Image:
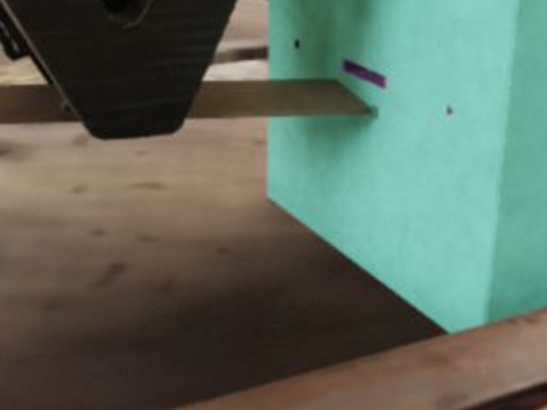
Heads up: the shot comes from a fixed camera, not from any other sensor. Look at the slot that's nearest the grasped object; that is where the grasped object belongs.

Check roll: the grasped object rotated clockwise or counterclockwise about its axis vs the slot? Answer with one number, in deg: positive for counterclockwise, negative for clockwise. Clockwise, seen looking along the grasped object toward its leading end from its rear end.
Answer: -9.9
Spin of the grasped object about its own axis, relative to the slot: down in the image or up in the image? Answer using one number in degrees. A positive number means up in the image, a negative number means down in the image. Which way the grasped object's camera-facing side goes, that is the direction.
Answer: -9.9
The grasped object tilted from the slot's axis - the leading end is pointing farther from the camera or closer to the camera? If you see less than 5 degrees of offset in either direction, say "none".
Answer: none
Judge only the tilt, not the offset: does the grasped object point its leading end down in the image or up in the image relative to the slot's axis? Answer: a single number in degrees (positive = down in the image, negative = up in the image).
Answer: 2.1
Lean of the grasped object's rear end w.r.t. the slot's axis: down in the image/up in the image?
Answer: Up
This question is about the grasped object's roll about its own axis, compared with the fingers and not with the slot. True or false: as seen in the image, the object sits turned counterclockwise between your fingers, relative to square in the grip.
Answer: False
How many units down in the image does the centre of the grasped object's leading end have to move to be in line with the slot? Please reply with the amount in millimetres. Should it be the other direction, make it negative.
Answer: -3.4
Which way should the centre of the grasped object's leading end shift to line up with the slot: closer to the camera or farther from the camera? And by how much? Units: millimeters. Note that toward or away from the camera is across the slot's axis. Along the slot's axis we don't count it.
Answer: 1.4 mm closer
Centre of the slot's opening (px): (364, 73)
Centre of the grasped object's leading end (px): (353, 95)
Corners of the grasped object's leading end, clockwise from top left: (335, 78), (372, 108), (371, 114), (334, 83)
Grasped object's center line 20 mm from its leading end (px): (232, 99)
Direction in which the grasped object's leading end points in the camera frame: [0.77, -0.10, 0.63]
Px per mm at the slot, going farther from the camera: 3.1
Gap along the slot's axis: 1.6 mm
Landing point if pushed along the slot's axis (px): (361, 95)
